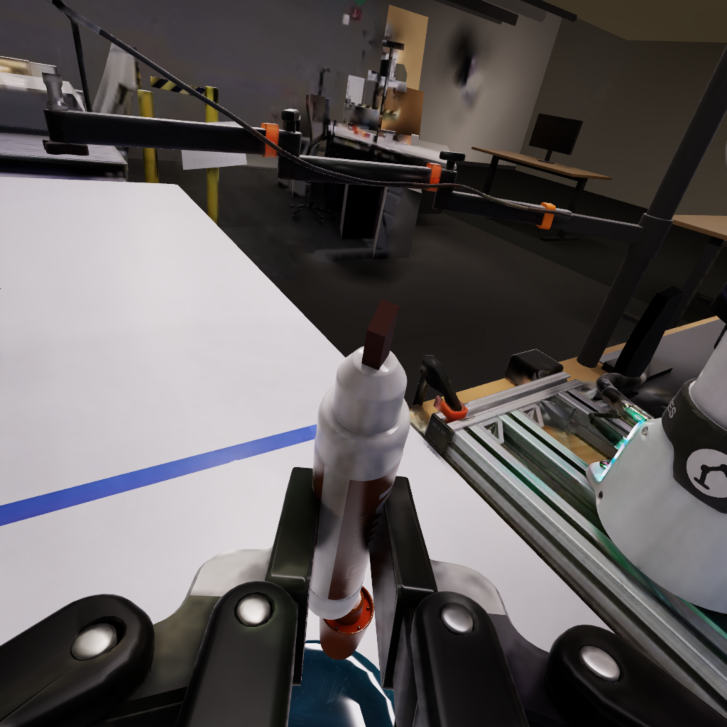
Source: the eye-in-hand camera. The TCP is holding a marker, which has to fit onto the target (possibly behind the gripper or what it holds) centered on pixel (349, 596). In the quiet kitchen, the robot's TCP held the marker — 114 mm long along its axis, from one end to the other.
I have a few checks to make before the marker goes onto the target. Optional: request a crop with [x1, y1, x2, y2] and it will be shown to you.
[230, 510, 390, 670]
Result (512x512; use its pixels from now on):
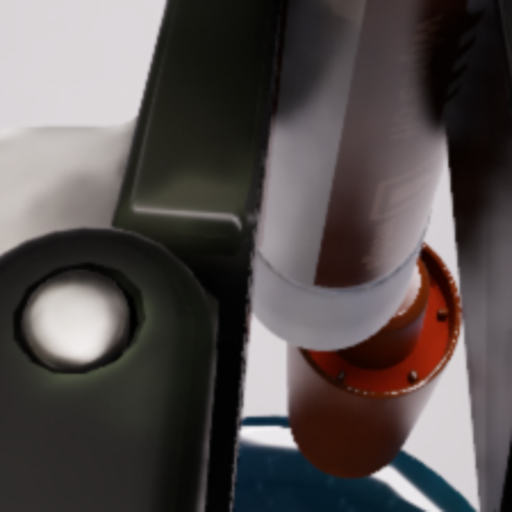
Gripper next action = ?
Tilt the marker's top 12.5° away from the camera, pivoting on its bottom. Move the marker 6.4 mm right and 3.5 mm away from the camera. Then slide it straight on.
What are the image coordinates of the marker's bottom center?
[324, 253]
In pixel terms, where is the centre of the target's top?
[382, 277]
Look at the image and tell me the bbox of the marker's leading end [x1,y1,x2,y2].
[234, 163, 413, 351]
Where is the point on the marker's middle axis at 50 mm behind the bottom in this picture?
[369, 20]
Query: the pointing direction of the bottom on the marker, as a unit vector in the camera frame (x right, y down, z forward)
[-0.12, 0.71, 0.69]
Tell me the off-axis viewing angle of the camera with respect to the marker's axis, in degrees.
19.0°
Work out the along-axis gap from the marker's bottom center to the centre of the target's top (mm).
7.4 mm
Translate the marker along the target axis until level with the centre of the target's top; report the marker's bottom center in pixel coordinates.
[316, 293]
